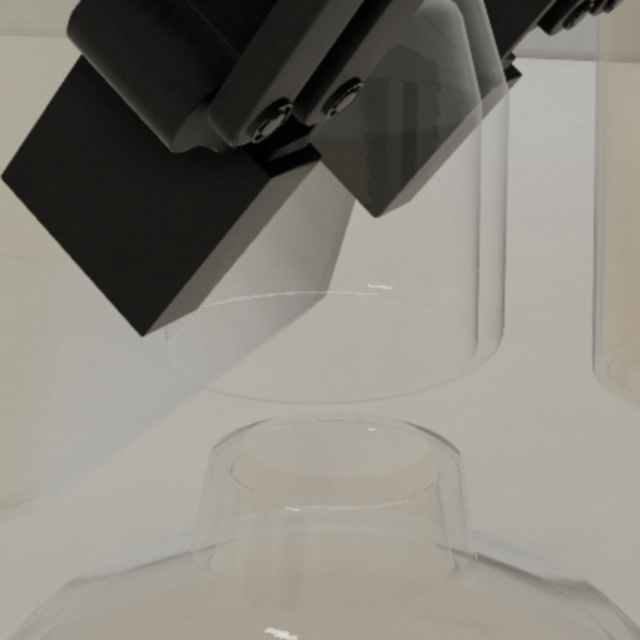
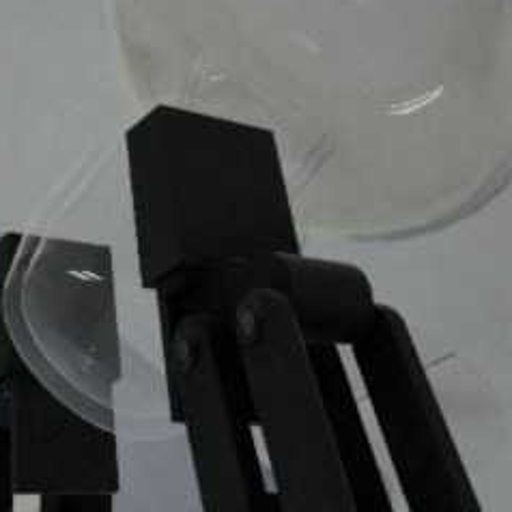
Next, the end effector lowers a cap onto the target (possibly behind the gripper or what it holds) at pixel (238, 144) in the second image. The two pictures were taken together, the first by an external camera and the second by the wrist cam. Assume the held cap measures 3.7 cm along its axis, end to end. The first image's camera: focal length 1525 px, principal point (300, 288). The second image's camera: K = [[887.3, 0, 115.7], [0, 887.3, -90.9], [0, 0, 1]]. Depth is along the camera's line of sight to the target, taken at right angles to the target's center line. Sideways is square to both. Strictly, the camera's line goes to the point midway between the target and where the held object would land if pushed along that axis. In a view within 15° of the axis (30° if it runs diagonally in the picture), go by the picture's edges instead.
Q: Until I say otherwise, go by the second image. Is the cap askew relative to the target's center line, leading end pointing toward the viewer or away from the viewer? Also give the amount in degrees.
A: 1° toward
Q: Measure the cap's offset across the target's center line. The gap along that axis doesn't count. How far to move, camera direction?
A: 2 mm toward the camera.
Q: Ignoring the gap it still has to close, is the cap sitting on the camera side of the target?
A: No
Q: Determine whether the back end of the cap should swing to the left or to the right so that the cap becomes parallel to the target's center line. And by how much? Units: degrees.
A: 1° right
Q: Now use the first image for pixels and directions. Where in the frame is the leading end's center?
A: (322, 348)
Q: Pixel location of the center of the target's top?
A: (335, 442)
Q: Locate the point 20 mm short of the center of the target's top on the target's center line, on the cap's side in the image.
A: (337, 242)
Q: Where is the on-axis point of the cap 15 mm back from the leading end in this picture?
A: (319, 193)
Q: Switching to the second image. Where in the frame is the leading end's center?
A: (205, 185)
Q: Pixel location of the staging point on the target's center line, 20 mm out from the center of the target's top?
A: (190, 221)
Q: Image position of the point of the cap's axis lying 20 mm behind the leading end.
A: (146, 272)
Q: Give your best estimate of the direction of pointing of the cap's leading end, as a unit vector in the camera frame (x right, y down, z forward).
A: [0.49, -0.34, 0.80]
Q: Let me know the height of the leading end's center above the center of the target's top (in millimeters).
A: 10
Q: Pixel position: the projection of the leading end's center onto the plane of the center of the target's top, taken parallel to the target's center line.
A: (228, 149)
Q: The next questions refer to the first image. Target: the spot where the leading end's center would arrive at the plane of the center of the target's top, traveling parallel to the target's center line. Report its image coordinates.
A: (321, 449)
